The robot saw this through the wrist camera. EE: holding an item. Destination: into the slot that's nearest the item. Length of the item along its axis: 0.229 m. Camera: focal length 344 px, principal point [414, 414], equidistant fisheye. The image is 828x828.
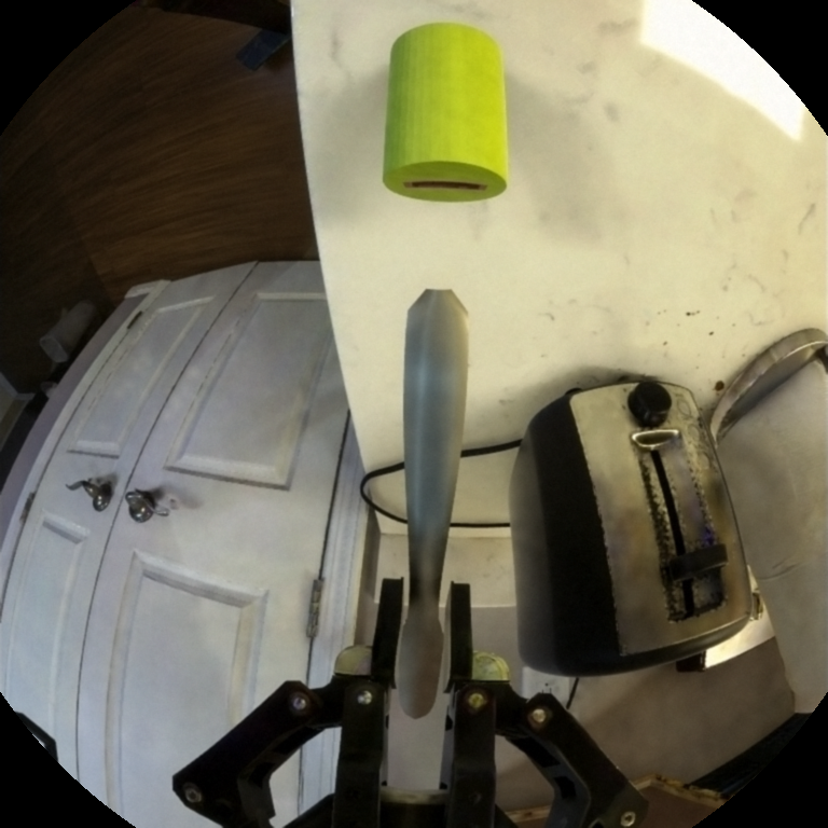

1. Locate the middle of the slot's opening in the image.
[445, 184]
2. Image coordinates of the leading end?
[438, 288]
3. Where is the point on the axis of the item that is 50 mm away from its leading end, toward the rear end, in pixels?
[432, 464]
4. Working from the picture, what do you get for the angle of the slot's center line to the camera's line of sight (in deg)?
69 degrees
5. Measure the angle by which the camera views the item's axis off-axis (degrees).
86 degrees
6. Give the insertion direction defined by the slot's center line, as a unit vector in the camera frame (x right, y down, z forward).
[0.03, -0.95, -0.30]
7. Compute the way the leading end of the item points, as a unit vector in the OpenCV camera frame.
[0.02, -0.96, -0.29]
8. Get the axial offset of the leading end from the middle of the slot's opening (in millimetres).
30 mm
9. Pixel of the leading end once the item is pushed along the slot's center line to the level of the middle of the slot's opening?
[441, 181]
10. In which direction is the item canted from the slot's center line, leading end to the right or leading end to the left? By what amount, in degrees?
0 degrees
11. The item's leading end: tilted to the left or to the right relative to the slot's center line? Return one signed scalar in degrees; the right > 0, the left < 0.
0
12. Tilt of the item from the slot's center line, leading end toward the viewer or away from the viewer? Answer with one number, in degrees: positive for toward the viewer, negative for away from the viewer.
-1
